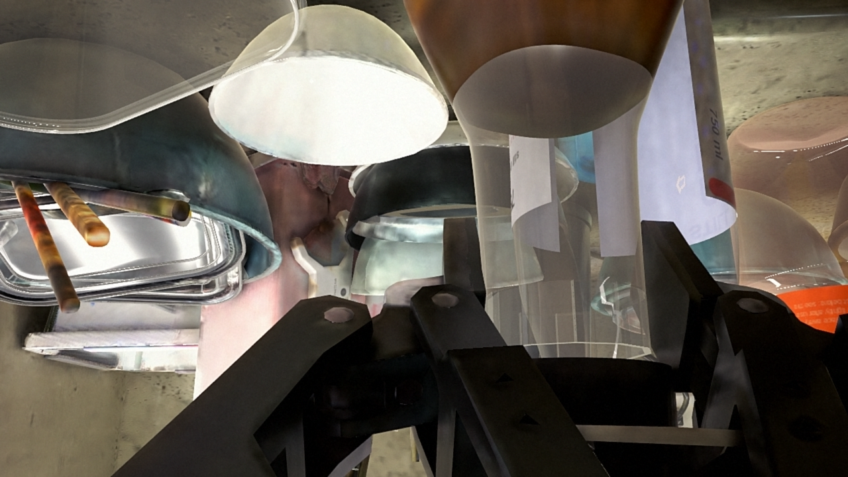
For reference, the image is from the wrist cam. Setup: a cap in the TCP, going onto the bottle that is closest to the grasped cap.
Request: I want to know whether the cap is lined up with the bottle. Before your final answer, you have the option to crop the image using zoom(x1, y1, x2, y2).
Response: zoom(420, 97, 800, 477)
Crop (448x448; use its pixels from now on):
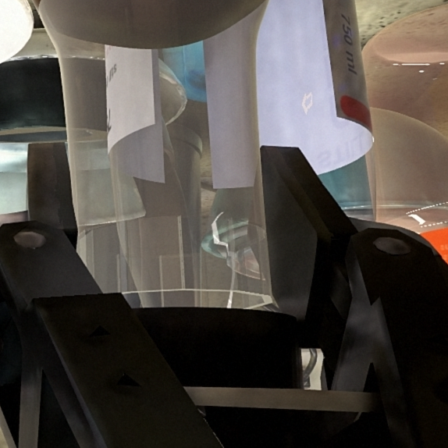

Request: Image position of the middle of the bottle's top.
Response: [171, 303]

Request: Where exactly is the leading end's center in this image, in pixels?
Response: [175, 320]

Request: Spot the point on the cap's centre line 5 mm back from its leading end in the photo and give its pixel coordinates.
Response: [176, 349]

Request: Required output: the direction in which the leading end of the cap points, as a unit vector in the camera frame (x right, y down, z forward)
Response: [0.02, -0.96, 0.27]

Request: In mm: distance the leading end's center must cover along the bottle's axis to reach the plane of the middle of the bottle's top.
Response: 3.6 mm

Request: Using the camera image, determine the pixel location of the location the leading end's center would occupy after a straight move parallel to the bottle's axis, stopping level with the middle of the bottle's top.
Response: [174, 300]

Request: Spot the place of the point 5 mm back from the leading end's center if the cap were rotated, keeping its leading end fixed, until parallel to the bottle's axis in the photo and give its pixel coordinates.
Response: [177, 349]

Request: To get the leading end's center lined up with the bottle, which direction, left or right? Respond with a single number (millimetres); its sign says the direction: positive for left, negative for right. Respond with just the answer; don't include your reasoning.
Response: 0.5

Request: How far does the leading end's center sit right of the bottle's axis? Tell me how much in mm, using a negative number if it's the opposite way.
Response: 0.5

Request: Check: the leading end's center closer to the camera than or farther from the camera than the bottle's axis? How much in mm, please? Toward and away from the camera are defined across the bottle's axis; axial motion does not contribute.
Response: 4.5 mm closer
